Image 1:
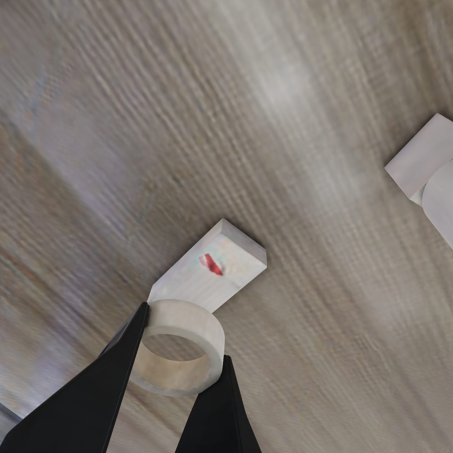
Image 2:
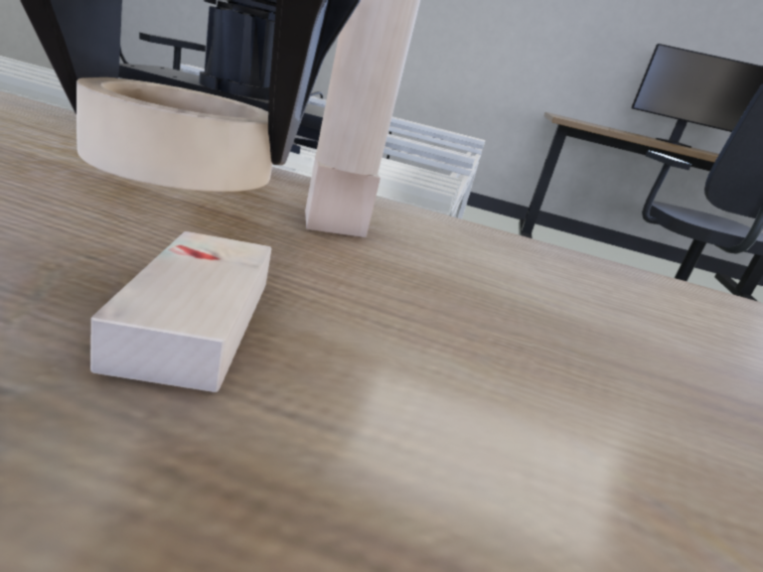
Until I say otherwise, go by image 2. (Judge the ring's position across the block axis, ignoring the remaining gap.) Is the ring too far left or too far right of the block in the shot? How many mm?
Left, 6.4 mm

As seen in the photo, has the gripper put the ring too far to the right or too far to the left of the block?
It has put it too far to the left.

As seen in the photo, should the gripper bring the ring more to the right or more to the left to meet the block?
It should bring it more to the right.

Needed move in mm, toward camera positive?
-4.9 mm

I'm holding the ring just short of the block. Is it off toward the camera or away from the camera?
It's off toward the camera.

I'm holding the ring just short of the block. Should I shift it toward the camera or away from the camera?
I should shift it away from the camera.
